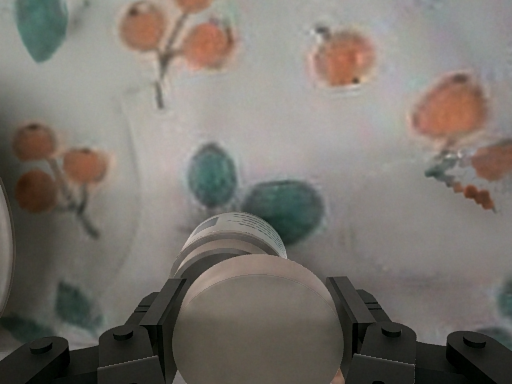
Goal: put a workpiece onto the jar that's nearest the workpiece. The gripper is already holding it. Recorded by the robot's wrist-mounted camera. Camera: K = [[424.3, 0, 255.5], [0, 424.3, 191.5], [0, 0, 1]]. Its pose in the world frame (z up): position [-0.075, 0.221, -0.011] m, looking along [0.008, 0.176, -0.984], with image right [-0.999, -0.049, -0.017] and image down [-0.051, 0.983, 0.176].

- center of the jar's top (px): (226, 305)
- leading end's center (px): (258, 325)
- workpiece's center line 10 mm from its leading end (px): (257, 345)
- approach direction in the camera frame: [0.02, -0.18, 0.98]
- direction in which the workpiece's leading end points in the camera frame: [0.01, -0.31, 0.95]
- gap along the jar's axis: 14 mm

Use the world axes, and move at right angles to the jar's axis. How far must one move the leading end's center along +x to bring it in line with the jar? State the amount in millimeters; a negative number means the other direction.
11

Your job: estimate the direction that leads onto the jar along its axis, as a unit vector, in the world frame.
[0.00, 0.00, -1.00]

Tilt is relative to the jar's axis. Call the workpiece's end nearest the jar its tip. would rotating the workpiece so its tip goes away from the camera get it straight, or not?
yes

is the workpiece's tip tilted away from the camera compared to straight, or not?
no

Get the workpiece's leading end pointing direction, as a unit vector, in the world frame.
[0.01, -0.14, -0.99]
